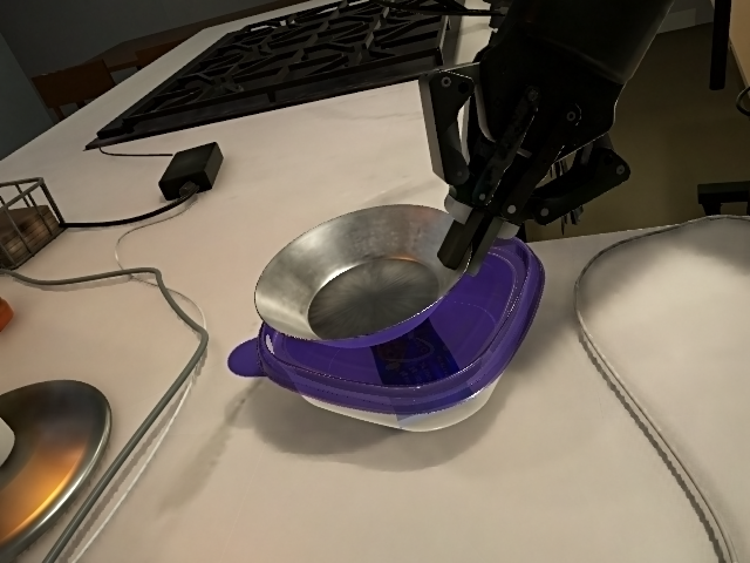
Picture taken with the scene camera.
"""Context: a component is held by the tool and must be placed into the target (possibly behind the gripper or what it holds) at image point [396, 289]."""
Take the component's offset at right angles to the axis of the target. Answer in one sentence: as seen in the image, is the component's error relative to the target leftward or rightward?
Its error is leftward.

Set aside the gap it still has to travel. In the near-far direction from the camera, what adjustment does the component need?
Move it farther from the camera.
